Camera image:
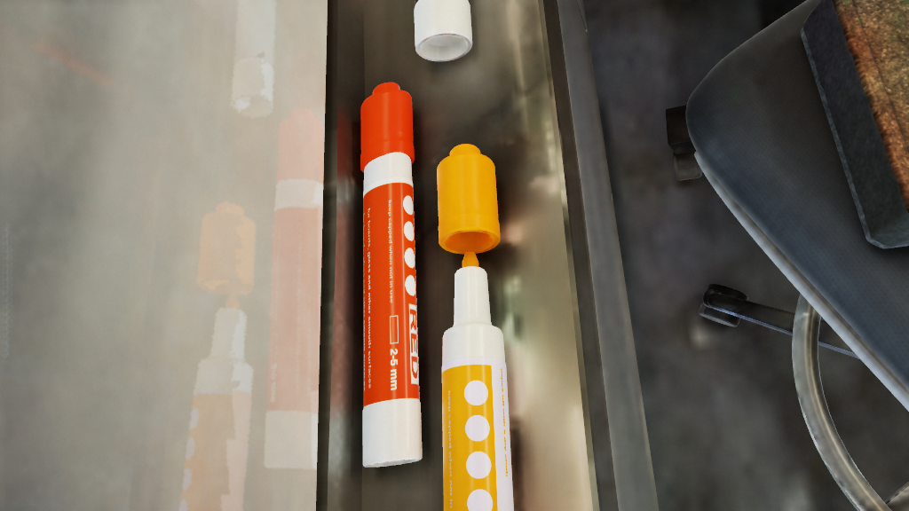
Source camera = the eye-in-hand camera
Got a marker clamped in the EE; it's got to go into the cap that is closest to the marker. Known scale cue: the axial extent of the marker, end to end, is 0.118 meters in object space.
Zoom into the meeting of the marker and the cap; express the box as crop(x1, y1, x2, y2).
crop(380, 190, 570, 380)
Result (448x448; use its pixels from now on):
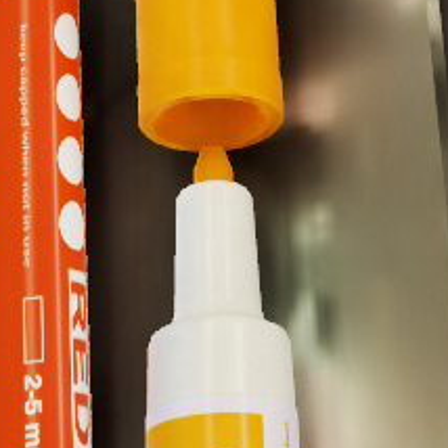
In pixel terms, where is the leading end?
(212, 148)
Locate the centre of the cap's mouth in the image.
(211, 123)
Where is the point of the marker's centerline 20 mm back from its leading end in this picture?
(218, 299)
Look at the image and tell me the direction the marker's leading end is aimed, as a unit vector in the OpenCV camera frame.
[-0.02, -0.90, 0.44]
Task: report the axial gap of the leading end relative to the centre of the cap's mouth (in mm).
1.8
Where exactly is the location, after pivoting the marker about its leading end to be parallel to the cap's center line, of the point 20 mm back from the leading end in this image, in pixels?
(220, 301)
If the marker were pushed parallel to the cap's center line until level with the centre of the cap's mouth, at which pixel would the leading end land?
(211, 134)
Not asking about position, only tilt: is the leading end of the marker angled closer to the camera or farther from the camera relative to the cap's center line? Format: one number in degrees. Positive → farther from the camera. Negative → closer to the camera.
3.2
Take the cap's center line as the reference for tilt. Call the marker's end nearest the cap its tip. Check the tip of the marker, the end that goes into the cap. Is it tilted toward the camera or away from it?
Away from it
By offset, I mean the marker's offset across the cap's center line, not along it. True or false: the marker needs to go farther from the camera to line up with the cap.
False
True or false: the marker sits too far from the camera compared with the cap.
True
